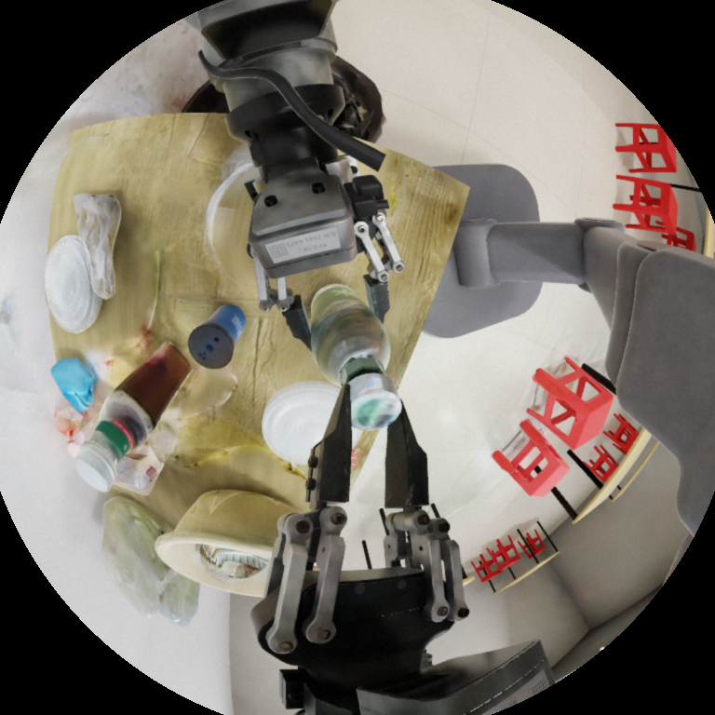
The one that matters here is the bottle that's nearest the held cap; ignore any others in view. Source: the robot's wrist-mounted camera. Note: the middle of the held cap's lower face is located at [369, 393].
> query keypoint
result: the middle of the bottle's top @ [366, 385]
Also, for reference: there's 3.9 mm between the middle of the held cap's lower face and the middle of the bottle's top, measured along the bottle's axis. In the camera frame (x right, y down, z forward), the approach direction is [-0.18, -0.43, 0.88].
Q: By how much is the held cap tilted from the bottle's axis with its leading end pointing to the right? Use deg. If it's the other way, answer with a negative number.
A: 6.9

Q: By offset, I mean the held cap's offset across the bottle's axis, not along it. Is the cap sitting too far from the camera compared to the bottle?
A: Yes

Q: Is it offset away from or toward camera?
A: Away

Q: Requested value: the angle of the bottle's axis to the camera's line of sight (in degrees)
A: 34.2°

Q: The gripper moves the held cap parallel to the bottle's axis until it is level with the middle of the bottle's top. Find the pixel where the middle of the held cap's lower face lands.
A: [367, 390]

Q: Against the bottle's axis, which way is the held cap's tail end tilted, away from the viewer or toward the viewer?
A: away

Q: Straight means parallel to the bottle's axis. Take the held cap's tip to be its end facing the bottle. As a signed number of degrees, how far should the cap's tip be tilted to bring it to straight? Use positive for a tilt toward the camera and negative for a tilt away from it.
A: -8.7°

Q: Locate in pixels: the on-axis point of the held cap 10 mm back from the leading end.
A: [372, 407]

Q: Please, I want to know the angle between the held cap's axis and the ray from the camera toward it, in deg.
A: 45.2°

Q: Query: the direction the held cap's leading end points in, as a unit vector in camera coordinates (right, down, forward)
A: [-0.11, -0.59, 0.80]

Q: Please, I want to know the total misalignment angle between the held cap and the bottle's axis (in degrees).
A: 11.1°

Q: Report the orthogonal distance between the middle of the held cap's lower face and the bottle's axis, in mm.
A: 3.1 mm
